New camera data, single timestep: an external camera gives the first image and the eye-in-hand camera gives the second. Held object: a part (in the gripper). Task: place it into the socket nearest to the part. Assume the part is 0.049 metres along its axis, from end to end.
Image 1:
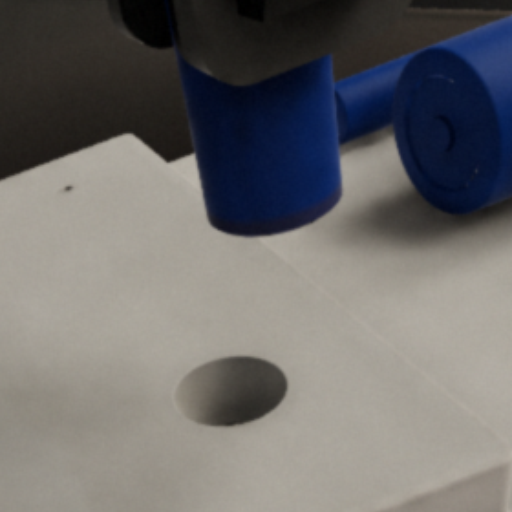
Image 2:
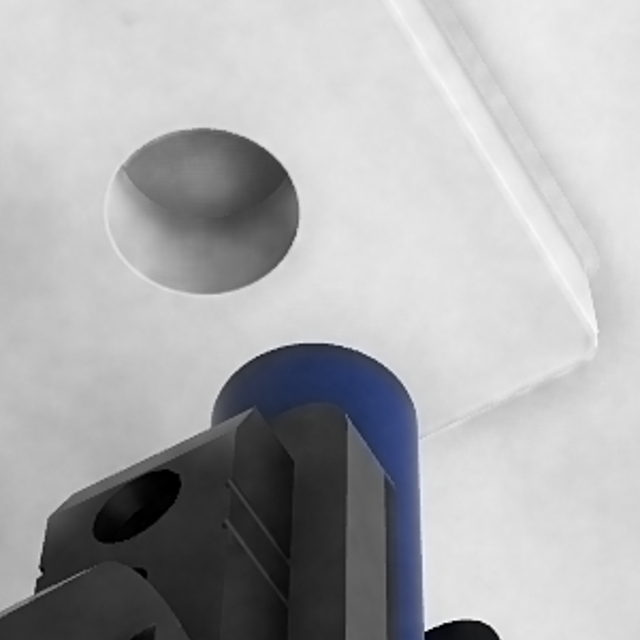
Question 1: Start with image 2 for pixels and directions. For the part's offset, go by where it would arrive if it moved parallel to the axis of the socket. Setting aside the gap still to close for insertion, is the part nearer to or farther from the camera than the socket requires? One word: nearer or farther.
farther

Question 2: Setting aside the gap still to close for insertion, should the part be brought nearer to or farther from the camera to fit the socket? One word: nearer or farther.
nearer
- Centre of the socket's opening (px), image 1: [229, 389]
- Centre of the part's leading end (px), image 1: [273, 205]
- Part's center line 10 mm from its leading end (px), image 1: [262, 127]
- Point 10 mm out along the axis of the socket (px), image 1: [220, 335]
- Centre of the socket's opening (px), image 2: [202, 213]
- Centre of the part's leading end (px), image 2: [314, 425]
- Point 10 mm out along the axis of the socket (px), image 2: [199, 273]
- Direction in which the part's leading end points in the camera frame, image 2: [-0.01, -0.52, 0.85]
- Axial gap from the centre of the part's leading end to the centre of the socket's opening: 30 mm
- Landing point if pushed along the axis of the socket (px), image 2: [310, 229]
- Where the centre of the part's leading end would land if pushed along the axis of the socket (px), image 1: [293, 393]

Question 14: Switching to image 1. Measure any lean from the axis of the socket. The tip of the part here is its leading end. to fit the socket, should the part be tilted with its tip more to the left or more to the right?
left
